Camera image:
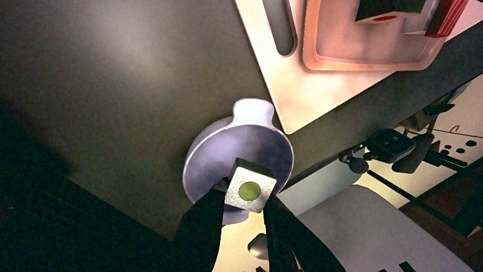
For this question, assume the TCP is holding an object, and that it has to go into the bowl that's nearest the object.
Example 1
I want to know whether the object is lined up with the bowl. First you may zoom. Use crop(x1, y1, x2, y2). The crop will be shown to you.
crop(110, 42, 340, 272)
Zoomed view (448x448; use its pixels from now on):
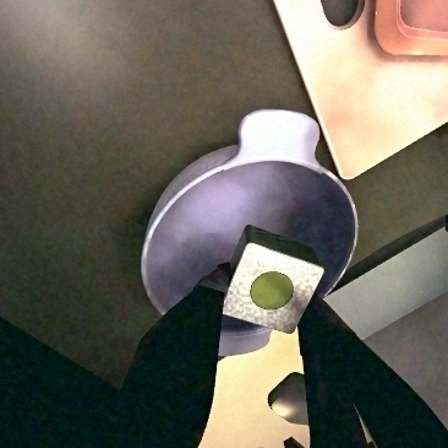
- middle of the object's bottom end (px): [266, 265]
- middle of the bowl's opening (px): [259, 260]
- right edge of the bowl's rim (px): [354, 216]
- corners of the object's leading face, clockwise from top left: [246, 222], [313, 246], [284, 305], [219, 285]
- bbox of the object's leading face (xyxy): [219, 222, 313, 305]
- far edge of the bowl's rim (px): [286, 322]
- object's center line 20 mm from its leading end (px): [271, 289]
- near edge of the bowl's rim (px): [219, 171]
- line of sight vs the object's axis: 31°
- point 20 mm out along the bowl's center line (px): [271, 288]
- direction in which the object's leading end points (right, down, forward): [-0.08, -0.25, 0.97]
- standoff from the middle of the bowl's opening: 6.6 mm
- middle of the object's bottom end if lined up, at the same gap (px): [263, 269]
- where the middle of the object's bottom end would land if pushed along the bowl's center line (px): [262, 257]
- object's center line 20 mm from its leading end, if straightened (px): [279, 295]
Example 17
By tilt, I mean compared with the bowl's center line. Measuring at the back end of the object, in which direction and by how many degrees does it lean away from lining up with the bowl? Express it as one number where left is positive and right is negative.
+7°
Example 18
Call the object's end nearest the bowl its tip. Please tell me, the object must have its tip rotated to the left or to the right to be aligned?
To the left.
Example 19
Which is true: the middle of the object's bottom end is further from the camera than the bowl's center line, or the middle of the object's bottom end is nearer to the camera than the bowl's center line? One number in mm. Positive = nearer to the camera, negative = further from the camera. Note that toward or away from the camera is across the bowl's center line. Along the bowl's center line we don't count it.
1.4
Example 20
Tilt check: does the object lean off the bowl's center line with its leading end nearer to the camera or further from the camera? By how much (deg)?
further, 15°
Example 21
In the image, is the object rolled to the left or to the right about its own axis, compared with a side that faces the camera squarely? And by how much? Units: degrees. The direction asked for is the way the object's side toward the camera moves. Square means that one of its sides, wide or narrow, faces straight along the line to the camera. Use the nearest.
right, 33°
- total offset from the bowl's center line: 2.6 mm
